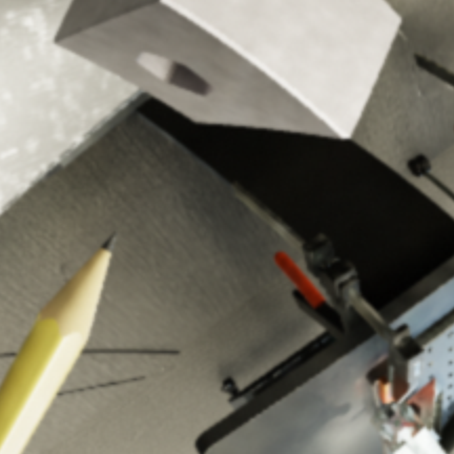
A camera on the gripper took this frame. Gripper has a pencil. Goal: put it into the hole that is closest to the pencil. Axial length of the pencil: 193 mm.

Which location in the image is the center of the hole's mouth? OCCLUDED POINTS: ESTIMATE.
(174, 74)
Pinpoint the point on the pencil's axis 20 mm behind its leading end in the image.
(47, 353)
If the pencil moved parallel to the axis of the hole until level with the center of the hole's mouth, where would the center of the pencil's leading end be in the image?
(189, 81)
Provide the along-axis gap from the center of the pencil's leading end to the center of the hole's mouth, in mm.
24.4
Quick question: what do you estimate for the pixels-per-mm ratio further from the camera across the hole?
2.0
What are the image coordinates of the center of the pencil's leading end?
(116, 231)
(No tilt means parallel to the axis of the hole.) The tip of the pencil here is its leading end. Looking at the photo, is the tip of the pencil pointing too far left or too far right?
It's pointing too far right.
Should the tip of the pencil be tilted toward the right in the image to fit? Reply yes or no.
no
